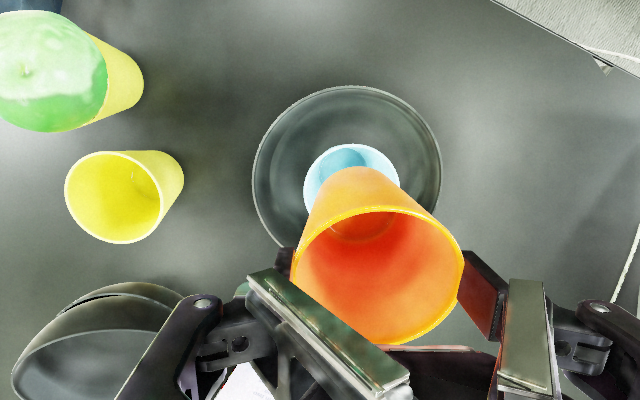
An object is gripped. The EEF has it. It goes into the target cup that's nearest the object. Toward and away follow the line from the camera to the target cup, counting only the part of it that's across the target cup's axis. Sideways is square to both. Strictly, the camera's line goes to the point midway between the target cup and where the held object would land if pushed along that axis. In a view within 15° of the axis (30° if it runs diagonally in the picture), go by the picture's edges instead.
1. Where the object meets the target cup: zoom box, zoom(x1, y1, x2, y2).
zoom(260, 50, 510, 300)
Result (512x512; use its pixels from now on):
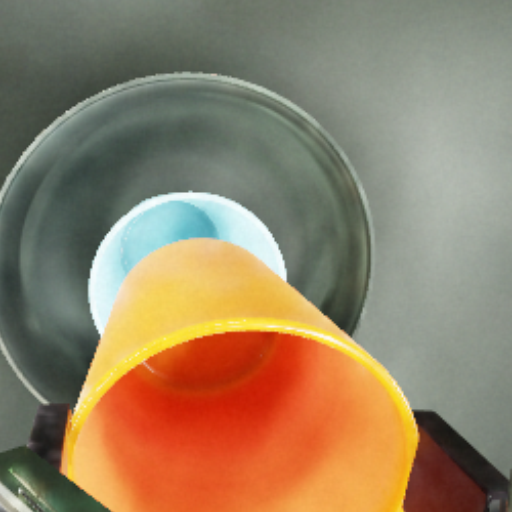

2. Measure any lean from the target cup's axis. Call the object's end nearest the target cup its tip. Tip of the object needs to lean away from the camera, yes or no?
Yes

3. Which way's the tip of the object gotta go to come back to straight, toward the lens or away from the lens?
Away

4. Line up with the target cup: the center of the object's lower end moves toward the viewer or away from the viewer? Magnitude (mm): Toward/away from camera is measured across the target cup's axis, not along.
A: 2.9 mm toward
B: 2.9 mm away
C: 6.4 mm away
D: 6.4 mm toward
C

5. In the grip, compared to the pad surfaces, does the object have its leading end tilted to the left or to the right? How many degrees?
right, 0.2°

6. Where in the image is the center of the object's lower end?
(197, 316)

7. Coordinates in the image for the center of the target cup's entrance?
(188, 292)

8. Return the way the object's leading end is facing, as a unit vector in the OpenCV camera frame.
[-0.01, -0.42, 0.91]

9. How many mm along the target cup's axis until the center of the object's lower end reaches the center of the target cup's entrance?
Unclear at this size: about 42 to 71 mm. A closer look would settle it.

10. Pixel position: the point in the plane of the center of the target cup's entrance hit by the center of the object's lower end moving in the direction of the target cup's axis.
(181, 278)
